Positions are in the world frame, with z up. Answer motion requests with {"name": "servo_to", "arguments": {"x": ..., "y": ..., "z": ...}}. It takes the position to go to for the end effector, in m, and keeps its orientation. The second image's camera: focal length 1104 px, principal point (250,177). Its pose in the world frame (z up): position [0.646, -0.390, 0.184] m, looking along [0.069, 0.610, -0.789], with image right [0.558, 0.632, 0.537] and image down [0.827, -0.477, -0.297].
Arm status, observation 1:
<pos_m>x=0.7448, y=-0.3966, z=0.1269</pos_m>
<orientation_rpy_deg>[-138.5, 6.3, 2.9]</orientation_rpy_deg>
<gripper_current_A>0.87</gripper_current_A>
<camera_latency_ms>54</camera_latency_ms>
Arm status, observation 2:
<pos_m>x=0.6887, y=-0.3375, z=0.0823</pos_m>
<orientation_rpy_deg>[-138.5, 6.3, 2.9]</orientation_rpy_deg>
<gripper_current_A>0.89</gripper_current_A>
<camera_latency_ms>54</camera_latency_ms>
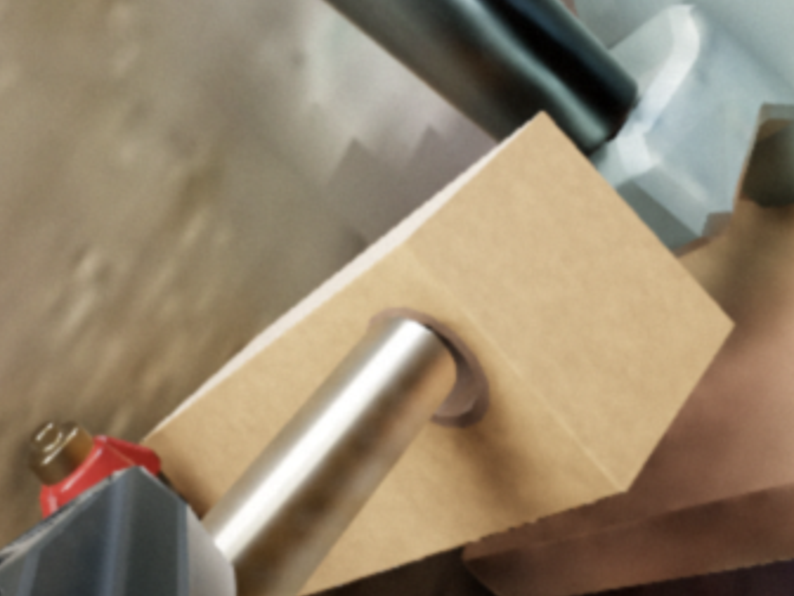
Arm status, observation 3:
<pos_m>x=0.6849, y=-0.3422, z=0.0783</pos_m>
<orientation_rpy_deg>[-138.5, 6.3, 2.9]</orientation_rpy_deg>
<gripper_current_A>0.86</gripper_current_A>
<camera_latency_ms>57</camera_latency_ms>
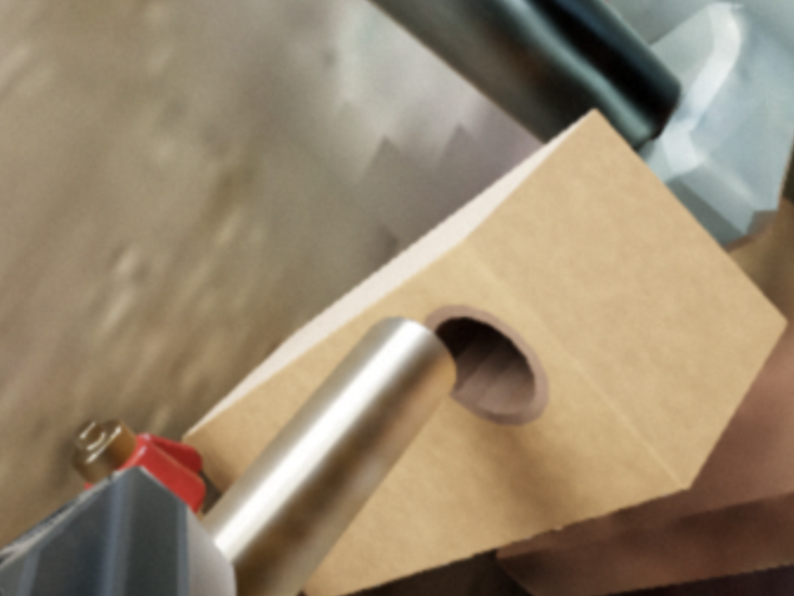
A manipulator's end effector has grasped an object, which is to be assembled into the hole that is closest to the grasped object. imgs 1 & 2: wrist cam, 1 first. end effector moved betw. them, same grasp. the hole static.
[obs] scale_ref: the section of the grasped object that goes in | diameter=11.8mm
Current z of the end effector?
0.0783

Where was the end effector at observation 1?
x=0.7448, y=-0.3966, z=0.1269
